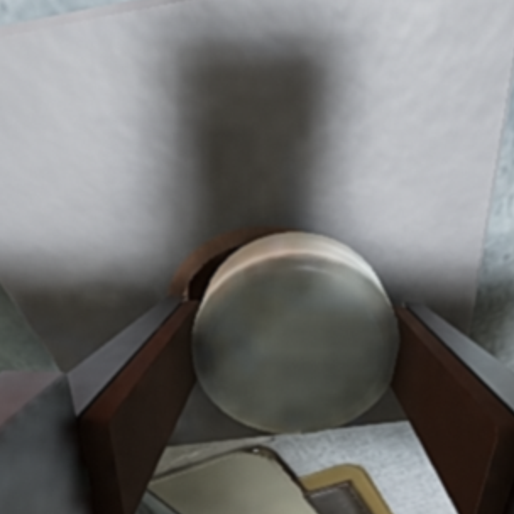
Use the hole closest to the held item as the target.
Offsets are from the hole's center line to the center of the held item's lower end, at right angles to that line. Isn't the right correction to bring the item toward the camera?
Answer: No
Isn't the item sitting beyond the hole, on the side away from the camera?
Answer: No
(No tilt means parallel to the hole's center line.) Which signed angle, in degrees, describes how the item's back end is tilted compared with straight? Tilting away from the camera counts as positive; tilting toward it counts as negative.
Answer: -5°
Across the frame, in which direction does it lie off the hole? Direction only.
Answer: right
